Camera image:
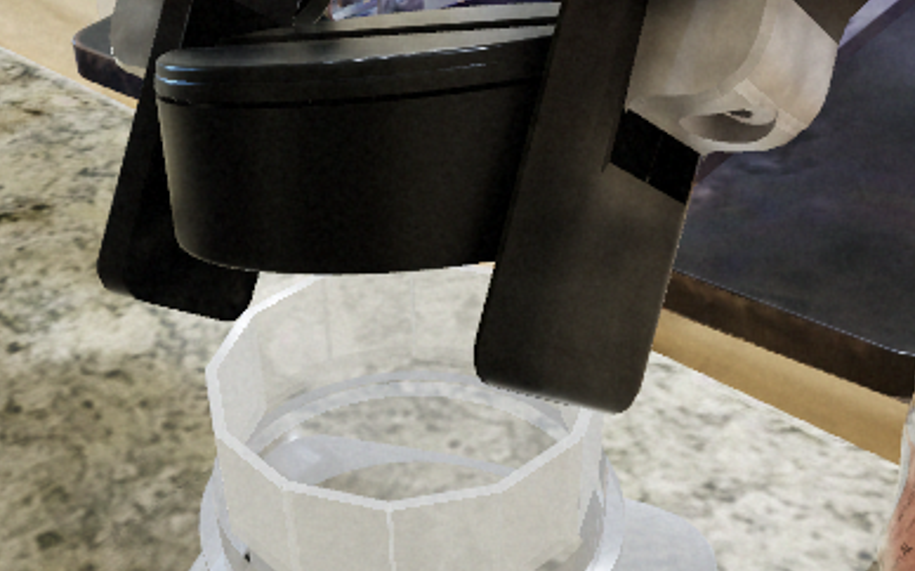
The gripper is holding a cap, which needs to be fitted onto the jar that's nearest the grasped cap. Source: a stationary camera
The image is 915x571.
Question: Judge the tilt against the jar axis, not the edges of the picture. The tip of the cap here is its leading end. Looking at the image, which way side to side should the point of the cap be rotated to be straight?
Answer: Left

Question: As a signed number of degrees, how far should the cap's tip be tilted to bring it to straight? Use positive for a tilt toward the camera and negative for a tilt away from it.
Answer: -20°

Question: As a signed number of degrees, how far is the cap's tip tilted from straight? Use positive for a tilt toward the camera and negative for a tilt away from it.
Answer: +20°

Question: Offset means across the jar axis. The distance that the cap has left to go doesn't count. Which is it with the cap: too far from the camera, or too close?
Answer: Too far from the camera, 7.7 mm.

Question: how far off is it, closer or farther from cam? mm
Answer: farther, 7.7 mm
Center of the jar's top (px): [401, 370]
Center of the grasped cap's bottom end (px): [407, 215]
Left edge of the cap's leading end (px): [178, 235]
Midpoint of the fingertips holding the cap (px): [334, 370]
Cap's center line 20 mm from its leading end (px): [394, 34]
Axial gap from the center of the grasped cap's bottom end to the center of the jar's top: 16.4 mm
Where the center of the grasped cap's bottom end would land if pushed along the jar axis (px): [412, 329]
